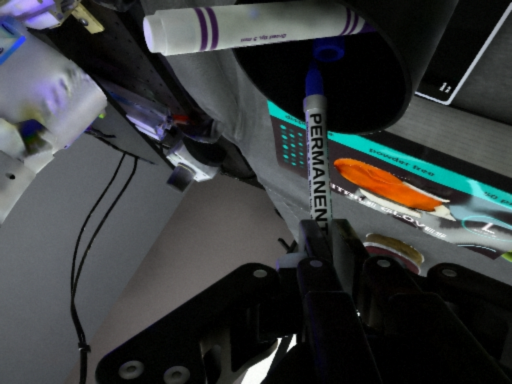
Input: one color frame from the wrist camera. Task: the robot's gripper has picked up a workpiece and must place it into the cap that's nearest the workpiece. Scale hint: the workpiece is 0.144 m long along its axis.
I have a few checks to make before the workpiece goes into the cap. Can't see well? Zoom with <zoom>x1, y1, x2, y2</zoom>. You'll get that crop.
<zoom>270, 10, 370, 110</zoom>
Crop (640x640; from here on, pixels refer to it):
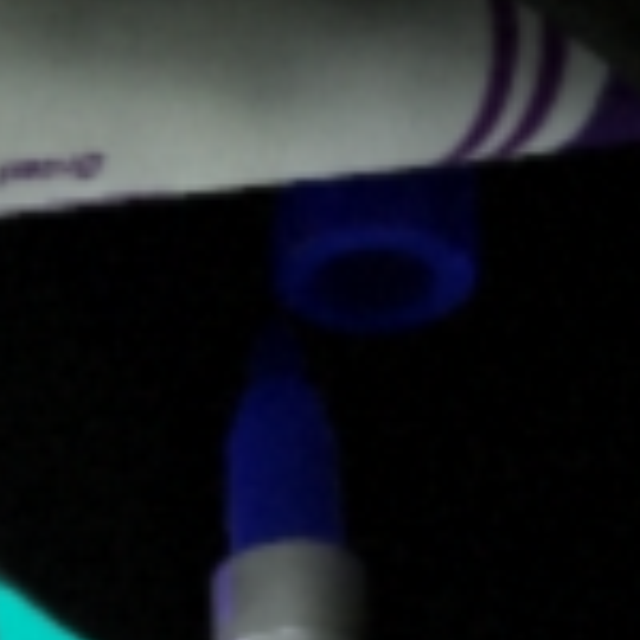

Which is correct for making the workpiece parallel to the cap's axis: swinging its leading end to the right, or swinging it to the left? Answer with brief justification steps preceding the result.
Leading end at [274, 321]
20 mm back along its center line: [286, 545]
If it were straight, that would be at [261, 559]
The difference has a component of 25.0 px to the right
At about 13.08 px/mm, that's 25.0 / 13.08 = 1.9 mm
Its tail end leans asin(1.9 / 20) = 5° that way, so its leading end points to the left
Answer: Right

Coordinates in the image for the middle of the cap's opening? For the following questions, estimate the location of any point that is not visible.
[371, 283]

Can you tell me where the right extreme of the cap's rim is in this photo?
[433, 283]

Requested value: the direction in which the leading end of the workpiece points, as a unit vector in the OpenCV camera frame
[0.00, -0.96, 0.29]

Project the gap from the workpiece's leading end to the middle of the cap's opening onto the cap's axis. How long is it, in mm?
3.3 mm

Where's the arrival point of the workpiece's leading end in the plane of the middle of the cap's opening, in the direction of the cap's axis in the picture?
[276, 282]

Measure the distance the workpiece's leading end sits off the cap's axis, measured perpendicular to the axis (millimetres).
7.5 mm
